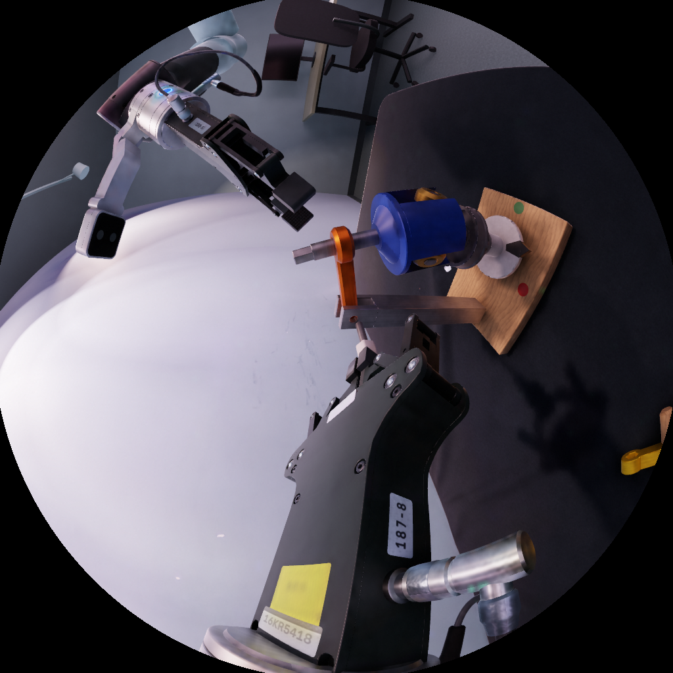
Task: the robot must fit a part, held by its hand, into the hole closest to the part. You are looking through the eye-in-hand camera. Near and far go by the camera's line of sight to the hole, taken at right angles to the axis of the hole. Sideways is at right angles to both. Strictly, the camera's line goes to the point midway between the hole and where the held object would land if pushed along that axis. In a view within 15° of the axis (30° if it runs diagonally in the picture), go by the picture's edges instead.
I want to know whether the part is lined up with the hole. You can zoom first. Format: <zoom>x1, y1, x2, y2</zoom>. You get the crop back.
<zoom>320, 280, 420, 380</zoom>
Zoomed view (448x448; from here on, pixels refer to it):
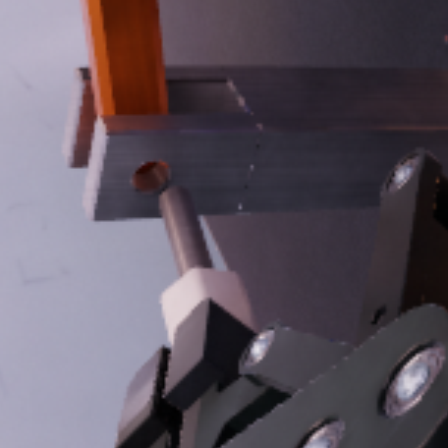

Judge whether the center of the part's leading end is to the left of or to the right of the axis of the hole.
right

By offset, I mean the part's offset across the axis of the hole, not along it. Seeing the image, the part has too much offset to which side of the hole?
The right

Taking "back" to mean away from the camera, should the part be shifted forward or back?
forward

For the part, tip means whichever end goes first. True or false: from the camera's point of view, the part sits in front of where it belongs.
False

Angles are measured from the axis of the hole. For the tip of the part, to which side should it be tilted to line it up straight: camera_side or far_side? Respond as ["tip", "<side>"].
["tip", "camera_side"]

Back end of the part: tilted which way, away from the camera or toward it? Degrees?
Toward the camera, 8°

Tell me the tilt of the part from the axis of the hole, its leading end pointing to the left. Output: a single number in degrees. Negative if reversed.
-6

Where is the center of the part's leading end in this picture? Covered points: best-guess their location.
(174, 197)

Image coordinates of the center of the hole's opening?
(150, 177)

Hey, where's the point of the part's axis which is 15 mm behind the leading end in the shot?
(189, 248)

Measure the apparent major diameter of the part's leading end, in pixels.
34

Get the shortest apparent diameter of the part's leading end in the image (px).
27

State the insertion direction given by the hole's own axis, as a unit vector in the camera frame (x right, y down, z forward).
[-0.23, -0.66, 0.72]

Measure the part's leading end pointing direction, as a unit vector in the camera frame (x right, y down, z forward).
[-0.09, -0.60, 0.79]

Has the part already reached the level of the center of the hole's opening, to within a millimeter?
no

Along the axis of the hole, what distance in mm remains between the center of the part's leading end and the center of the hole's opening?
4.2 mm

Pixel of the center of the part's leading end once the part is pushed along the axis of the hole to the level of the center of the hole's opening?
(167, 183)

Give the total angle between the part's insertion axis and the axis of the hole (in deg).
10
